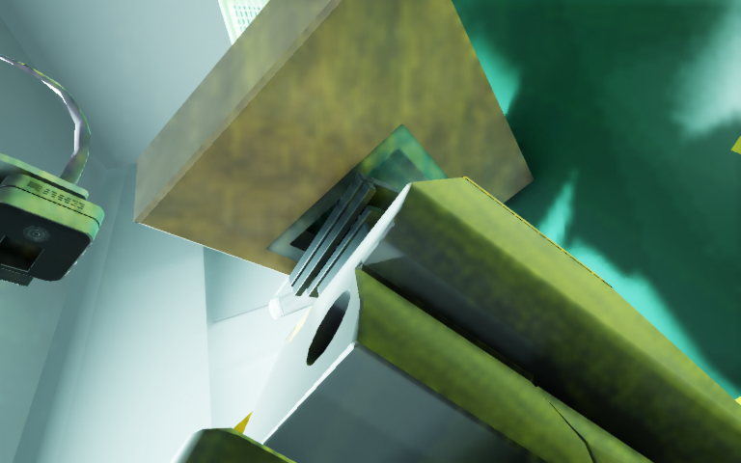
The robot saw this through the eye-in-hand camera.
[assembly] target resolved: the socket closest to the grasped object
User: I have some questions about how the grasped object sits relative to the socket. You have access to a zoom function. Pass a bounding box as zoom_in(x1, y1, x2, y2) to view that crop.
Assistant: zoom_in(150, 30, 540, 420)
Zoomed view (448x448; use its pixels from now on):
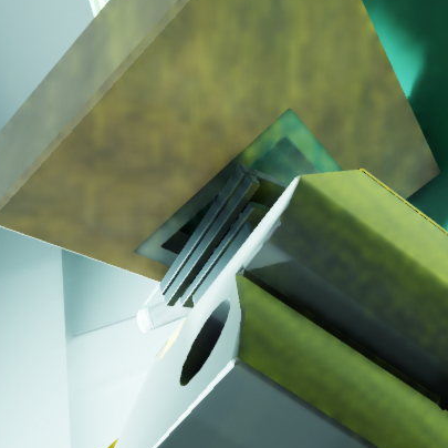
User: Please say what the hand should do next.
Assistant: Tilt the grasped object's back end 5° away from the viewer, pivoting on its leading end. Twist it 16° clockwise, as seen from its back end. Shift the grasped object 4 mm to the right and 2 mm away from the viewer. Then guide it straight in.
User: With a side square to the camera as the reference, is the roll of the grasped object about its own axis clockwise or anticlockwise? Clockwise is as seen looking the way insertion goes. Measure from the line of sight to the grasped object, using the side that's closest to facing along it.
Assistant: Anticlockwise
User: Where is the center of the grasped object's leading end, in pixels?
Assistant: [261, 246]
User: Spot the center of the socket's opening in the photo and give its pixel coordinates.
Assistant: [267, 226]
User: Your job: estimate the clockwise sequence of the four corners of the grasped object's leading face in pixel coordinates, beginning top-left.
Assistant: [239, 162], [358, 212], [276, 304], [158, 284]
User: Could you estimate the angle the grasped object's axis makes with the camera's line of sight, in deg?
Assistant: 50
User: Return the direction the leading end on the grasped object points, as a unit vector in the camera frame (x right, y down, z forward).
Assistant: [-0.33, -0.65, 0.68]
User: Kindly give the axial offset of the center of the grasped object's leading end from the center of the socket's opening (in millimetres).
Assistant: 7
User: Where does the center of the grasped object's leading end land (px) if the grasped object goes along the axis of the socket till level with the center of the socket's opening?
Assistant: [252, 229]
